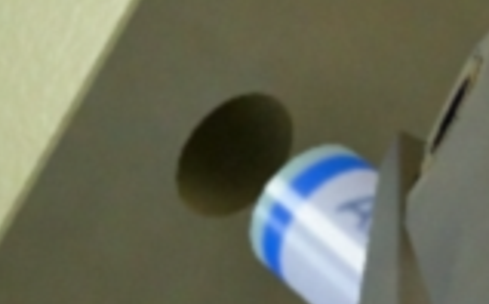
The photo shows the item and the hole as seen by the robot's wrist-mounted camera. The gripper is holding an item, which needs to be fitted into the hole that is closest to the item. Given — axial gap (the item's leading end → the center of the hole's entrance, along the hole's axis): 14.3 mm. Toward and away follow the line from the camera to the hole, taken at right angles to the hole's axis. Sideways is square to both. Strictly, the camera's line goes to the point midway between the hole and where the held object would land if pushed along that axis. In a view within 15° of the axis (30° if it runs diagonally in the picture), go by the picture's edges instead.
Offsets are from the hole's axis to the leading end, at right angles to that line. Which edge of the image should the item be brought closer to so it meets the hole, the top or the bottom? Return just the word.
bottom

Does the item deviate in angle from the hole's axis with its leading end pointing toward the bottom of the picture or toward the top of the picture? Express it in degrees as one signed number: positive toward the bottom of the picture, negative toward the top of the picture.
0

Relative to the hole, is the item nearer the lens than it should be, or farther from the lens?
Nearer

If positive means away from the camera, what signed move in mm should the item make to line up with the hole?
+3.2 mm
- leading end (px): (305, 204)
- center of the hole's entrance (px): (235, 156)
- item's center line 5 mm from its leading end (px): (336, 230)
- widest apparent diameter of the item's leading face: 142 px
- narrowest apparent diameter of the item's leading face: 90 px
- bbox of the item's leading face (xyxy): [247, 142, 361, 265]
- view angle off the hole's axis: 47°
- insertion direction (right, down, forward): [-0.60, -0.45, 0.66]
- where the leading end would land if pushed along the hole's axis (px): (224, 137)
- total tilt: 1°
